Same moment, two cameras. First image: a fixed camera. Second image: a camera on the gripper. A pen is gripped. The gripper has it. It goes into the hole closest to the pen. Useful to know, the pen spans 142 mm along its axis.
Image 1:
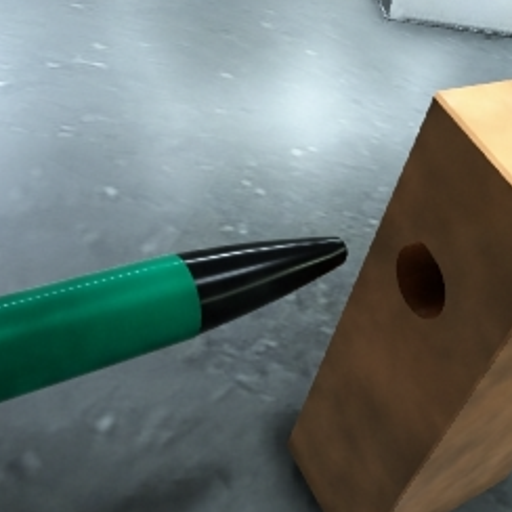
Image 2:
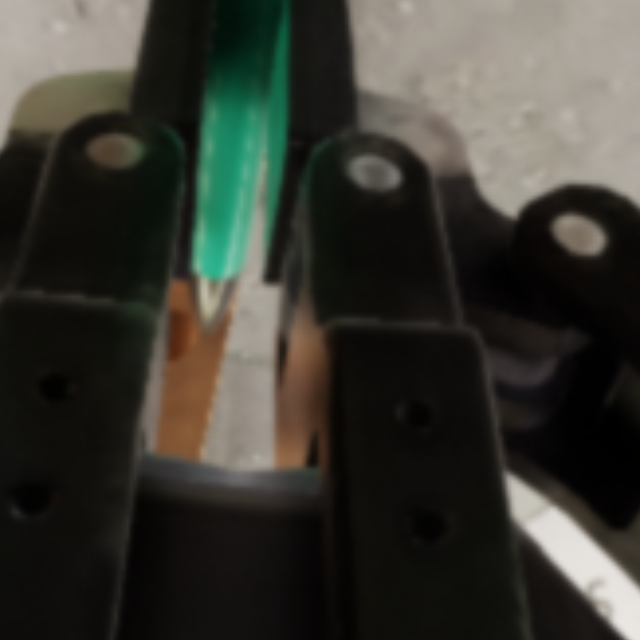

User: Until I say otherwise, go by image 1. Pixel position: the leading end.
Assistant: (340, 249)

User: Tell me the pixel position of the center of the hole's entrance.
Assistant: (420, 279)

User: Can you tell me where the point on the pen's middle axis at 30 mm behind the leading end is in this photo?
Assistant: (112, 316)

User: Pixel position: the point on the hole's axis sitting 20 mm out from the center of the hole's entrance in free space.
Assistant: (291, 323)

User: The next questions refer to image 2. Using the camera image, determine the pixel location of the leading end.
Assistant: (206, 325)

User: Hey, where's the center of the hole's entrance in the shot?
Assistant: (166, 334)

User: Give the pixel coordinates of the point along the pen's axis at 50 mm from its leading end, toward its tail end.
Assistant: (230, 138)

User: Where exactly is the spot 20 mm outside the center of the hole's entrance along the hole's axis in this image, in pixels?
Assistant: (175, 271)

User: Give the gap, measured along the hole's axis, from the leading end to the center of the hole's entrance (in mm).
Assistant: 9.6 mm

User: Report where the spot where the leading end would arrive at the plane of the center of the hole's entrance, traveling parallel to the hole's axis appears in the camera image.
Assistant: (201, 353)

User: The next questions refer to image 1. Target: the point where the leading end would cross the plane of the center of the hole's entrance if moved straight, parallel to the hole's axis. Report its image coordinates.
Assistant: (398, 233)

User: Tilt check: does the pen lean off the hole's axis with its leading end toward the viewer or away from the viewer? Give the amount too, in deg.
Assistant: away, 3°

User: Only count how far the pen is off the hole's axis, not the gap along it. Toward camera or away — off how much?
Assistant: 1.6 mm away from the camera.

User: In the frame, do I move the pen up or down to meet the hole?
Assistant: down

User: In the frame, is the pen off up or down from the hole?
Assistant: up
